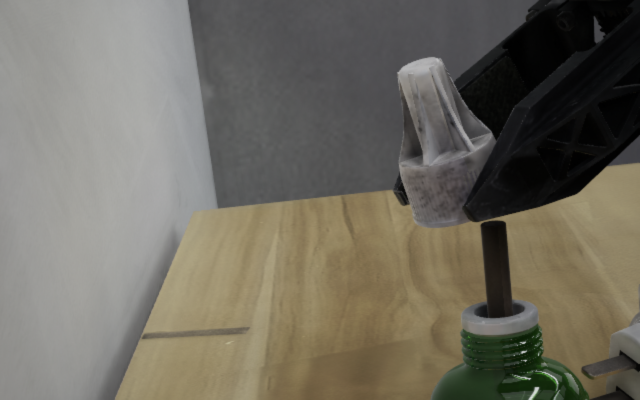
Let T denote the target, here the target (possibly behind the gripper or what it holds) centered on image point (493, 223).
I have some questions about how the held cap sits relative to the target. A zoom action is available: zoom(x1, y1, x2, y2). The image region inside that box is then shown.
zoom(360, 80, 570, 290)
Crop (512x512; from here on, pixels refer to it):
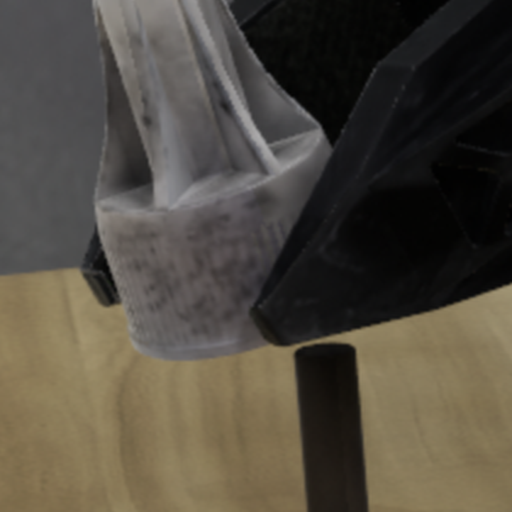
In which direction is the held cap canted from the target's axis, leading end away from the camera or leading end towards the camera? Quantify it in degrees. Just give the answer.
7° away
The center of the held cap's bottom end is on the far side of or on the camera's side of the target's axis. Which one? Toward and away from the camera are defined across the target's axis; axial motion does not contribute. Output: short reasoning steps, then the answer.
Leading end at (252, 304), target at (324, 349)
Gap along the axis ≈ 6.4 mm
Pushed straight on, it lands at (257, 360)
Its miss has a component of 5.3 px towards the camera
Scale that way ≈ 2.16 px/mm
Offset = 5.3 / 2.16 = 2.5 mm
So: Camera's side
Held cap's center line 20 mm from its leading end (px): (199, 139)
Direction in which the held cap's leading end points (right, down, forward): [0.32, 0.90, 0.30]
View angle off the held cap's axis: 70°
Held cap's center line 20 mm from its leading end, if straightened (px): (235, 127)
